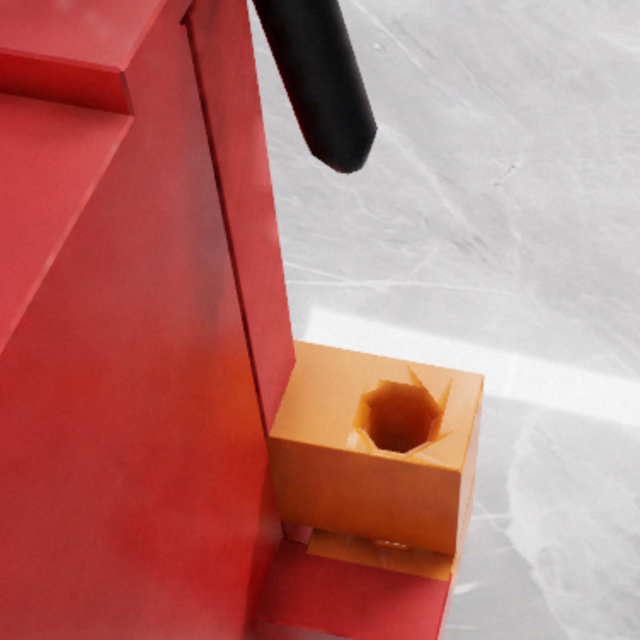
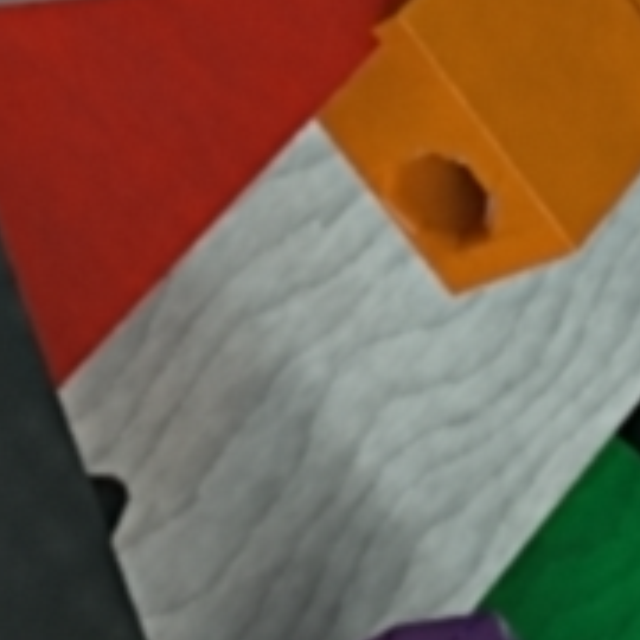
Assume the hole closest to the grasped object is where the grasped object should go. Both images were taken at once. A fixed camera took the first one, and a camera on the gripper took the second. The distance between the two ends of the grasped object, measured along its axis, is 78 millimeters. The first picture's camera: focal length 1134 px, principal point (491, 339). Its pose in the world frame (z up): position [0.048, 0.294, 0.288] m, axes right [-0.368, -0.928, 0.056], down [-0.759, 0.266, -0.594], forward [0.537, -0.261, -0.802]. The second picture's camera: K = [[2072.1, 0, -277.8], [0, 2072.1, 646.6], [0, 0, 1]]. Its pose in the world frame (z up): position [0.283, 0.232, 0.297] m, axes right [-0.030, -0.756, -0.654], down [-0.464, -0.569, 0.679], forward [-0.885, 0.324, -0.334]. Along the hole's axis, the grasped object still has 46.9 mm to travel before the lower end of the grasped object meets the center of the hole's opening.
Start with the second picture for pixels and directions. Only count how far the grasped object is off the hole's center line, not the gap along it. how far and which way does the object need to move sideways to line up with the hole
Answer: 4 mm right

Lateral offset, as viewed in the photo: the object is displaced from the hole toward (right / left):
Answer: Left

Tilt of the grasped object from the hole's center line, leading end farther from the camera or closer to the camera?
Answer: Farther

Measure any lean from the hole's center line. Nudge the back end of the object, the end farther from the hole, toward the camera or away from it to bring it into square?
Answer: Away from it

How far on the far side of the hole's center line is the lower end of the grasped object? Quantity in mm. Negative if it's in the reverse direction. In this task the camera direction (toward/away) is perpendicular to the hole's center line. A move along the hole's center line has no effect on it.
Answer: -1

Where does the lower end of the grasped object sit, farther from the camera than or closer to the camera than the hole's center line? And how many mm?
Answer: 1 mm closer

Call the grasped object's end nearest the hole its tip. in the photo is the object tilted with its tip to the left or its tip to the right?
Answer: right
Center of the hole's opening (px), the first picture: (398, 419)
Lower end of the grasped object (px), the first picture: (351, 165)
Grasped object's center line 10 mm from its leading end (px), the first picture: (323, 84)
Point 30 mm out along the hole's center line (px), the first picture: (395, 277)
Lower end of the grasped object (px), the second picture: (117, 489)
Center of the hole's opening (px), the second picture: (438, 201)
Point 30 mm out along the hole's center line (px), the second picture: (259, 403)
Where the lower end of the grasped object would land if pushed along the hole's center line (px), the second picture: (409, 166)
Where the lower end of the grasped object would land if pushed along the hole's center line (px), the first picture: (366, 414)

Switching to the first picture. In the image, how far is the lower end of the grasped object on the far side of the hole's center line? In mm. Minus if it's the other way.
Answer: 1

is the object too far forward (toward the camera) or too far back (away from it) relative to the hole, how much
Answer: too far back, 1 mm
